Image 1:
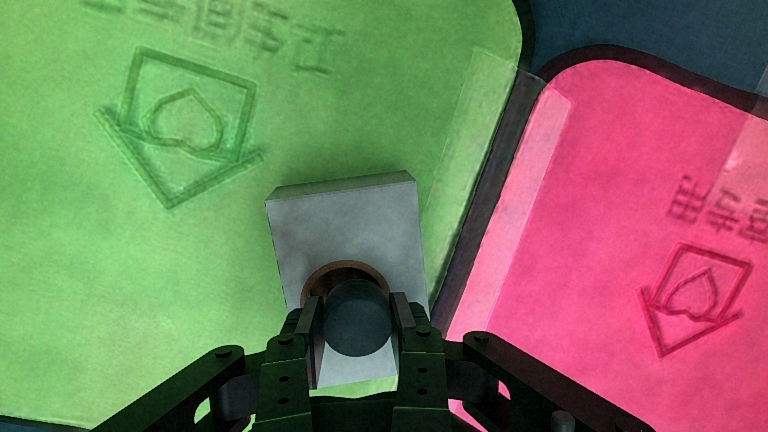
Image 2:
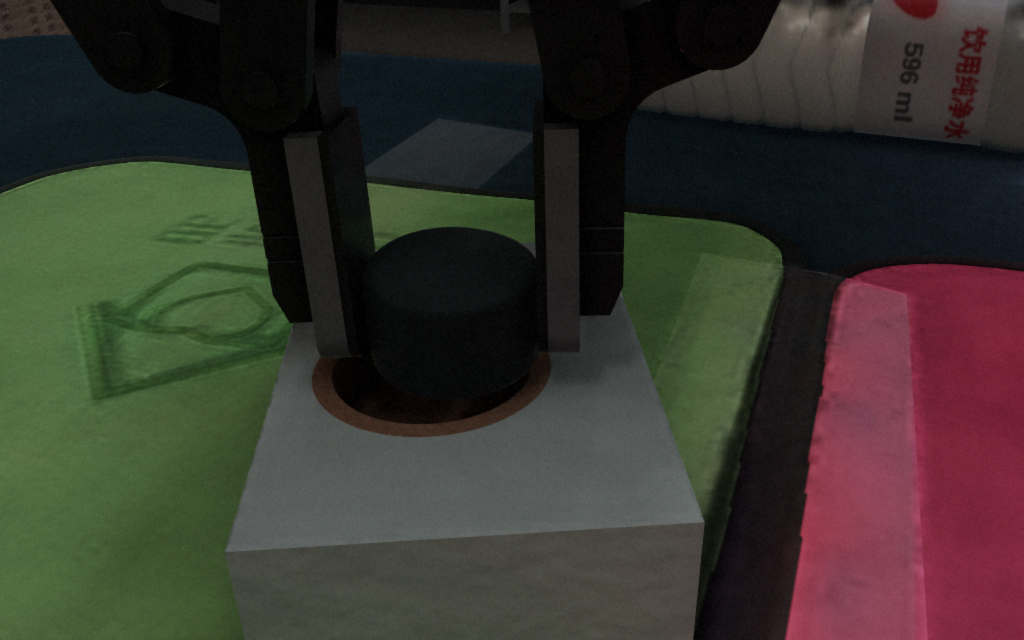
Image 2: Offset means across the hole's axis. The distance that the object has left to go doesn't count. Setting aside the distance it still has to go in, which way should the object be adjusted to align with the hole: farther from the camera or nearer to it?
Farther

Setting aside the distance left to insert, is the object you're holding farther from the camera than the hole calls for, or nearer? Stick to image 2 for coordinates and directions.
Nearer

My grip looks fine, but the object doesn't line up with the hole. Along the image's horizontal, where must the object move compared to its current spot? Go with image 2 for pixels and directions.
To the left of it.

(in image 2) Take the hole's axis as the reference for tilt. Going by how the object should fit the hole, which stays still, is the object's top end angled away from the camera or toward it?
The top end is angled 4 degrees toward the camera.

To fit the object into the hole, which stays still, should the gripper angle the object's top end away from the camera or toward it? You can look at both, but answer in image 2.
Angle the top end 4 degrees away from the camera.

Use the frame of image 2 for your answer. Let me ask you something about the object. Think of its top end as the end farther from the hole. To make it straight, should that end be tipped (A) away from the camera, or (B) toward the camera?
A
